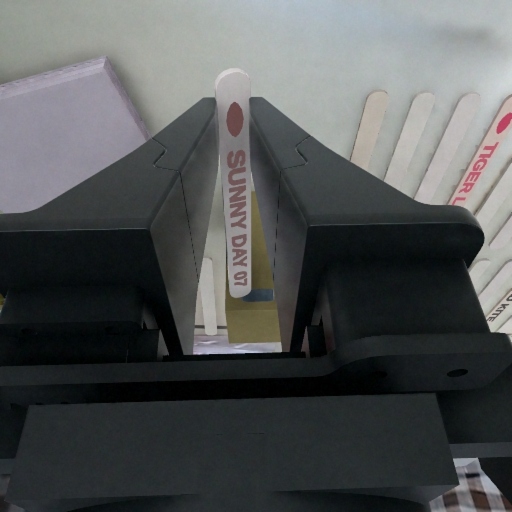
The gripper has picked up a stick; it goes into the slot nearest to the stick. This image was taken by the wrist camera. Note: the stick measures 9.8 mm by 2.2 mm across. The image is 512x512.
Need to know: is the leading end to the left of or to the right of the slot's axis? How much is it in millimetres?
left, 7.9 mm

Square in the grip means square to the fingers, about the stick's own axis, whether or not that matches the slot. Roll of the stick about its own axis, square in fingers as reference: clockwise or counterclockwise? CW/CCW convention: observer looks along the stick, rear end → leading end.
counterclockwise

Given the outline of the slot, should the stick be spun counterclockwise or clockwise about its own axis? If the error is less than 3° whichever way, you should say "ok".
clockwise

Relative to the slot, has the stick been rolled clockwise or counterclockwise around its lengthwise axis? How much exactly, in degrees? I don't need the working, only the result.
counterclockwise, 15°
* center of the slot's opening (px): (257, 295)
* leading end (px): (240, 295)
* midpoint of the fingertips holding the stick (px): (235, 107)
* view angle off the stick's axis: 31°
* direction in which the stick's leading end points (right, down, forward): [-0.01, 0.59, 0.81]
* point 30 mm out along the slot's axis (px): (257, 257)
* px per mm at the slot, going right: 2.2

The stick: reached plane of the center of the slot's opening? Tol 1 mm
yes
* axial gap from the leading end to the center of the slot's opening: 0.4 mm
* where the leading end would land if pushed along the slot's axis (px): (240, 295)
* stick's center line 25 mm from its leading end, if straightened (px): (238, 264)
